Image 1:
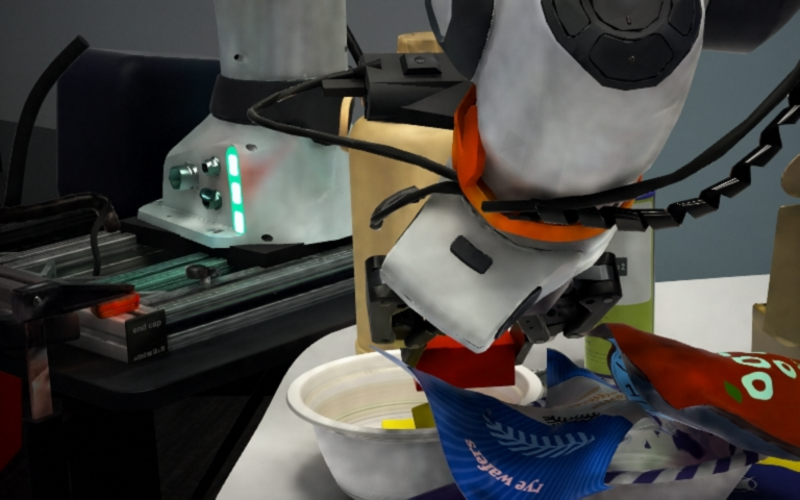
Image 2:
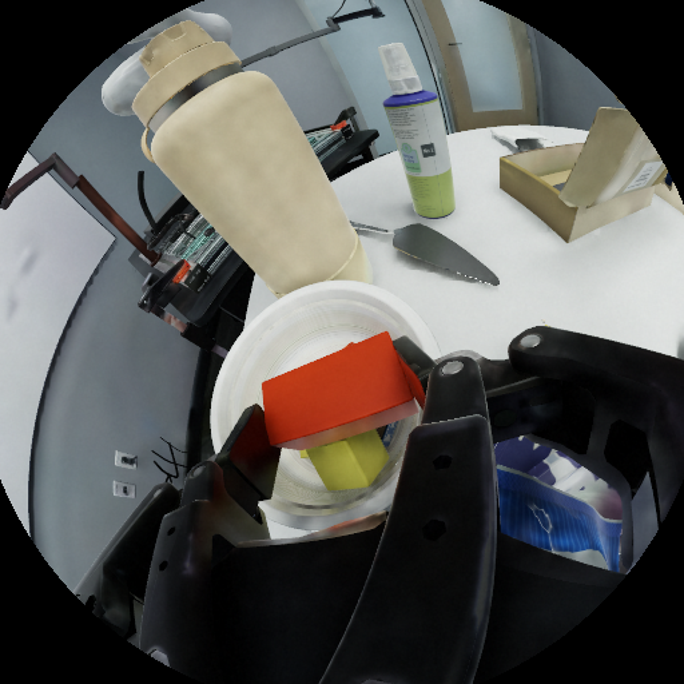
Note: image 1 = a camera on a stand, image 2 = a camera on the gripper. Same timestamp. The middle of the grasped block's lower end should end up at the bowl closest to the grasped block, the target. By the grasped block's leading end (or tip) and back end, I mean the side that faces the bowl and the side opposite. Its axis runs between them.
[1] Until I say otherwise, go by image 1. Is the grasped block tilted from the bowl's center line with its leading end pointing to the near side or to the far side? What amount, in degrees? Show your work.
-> If it were straight, the grasped block would be seen about 71° from end-on
It's seen about 70° from end-on
Its back end leans 71 - 70 = 1° to the near side, so its leading end points to the far side
Answer: Far side, 1 degree
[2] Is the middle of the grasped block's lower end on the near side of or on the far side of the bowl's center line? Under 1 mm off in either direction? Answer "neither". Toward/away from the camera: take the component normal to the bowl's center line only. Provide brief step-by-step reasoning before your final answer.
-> Image 1: leading end at (463, 380), bowl at (414, 387)
Image 2: leading end at (349, 405), bowl at (302, 389)
Let g be the gap along the axis, d the offset away from image 1's camera, and s the offset to the right in image 1
s ≈ 29.5 mm
In image 1 it looks 3.1 mm out along the axis: 0.94 g + 0.33 d - 0.01 s = 3.1
In image 2 it looks -4.3 mm across the axis (down is positive): -0.76 d - 0.64 s = -4.3
Solving: g = 10.3 mm, d = -19.2 mm
Answer: Near side
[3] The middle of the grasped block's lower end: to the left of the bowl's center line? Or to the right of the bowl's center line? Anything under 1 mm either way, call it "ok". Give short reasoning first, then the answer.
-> Leading end at (463, 380), bowl at (414, 387)
Gap along the axis ≈ 10.2 mm
Pushed straight in, it lands at (463, 397)
Its miss has a component of 48.8 px right
Scale that way ≈ 1.65 px/mm
Offset = 48.8 / 1.65 = 29.6 mm
Answer: Right
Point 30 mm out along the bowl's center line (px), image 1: (412, 341)
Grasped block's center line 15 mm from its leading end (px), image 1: (462, 357)
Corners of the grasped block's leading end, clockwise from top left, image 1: (411, 375), (508, 370), (515, 386), (416, 392)
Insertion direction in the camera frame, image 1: [0.04, 0.97, 0.25]
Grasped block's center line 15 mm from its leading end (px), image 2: (337, 397)
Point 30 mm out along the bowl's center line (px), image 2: (271, 370)
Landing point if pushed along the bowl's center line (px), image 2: (356, 410)
